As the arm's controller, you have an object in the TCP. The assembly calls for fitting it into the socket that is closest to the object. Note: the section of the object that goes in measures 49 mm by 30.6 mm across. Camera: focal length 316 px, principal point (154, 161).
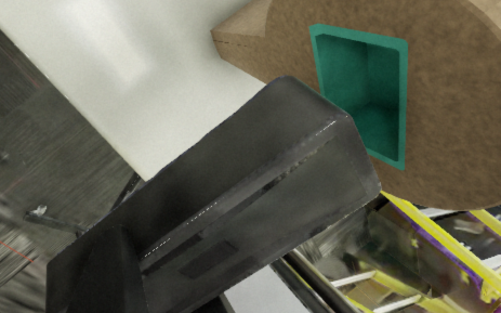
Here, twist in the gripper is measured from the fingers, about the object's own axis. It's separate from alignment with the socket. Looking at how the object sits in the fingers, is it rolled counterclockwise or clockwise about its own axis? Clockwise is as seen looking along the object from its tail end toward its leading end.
Counterclockwise
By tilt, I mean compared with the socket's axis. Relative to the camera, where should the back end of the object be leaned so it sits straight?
Toward the camera
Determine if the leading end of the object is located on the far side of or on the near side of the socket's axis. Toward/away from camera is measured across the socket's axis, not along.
Near side
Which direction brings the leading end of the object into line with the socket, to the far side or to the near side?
Far side
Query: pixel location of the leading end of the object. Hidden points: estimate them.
(338, 130)
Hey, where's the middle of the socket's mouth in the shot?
(357, 99)
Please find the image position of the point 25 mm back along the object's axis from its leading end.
(276, 174)
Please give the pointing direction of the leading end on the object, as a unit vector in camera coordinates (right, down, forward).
[0.75, -0.61, -0.26]
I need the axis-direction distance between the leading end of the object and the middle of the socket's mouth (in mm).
17
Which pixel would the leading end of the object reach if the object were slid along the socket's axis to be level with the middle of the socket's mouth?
(377, 101)
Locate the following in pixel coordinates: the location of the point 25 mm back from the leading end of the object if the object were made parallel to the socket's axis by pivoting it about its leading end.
(279, 173)
